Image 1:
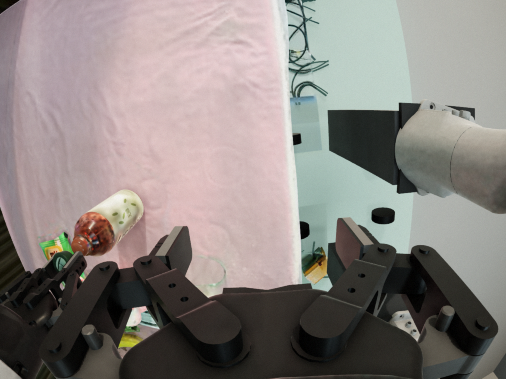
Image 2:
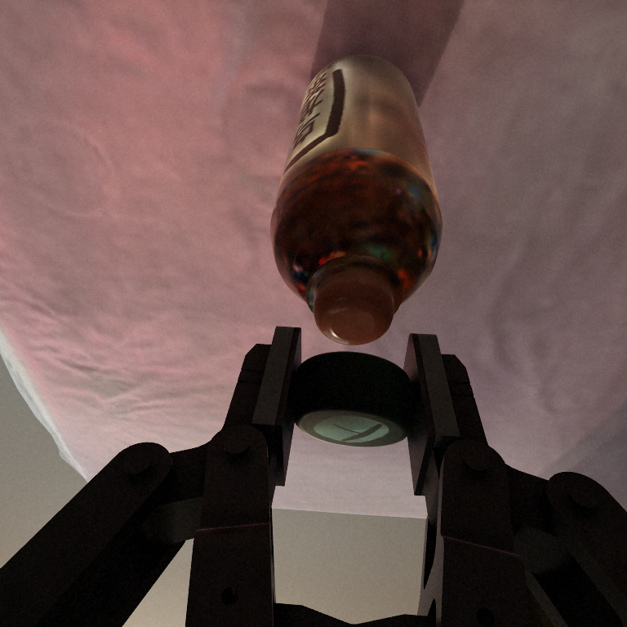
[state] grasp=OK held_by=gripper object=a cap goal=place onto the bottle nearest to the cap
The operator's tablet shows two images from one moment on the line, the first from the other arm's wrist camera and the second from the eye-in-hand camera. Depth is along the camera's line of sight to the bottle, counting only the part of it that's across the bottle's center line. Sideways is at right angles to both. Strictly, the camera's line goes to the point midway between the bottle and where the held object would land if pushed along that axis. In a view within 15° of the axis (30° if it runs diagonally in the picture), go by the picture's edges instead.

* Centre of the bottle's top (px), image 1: (76, 250)
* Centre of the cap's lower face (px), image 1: (68, 261)
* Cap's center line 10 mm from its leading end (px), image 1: (63, 263)
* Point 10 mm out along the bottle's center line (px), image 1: (72, 253)
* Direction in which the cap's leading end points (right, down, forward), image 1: [0.00, -0.03, 1.00]
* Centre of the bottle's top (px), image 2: (353, 325)
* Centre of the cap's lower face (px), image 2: (352, 374)
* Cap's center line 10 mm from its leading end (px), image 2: (351, 409)
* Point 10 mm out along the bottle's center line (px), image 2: (353, 348)
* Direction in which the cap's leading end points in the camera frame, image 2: [0.09, -0.84, 0.54]
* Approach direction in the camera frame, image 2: [0.06, -0.67, 0.74]
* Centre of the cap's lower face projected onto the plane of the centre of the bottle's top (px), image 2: (352, 315)
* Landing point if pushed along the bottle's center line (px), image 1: (78, 252)
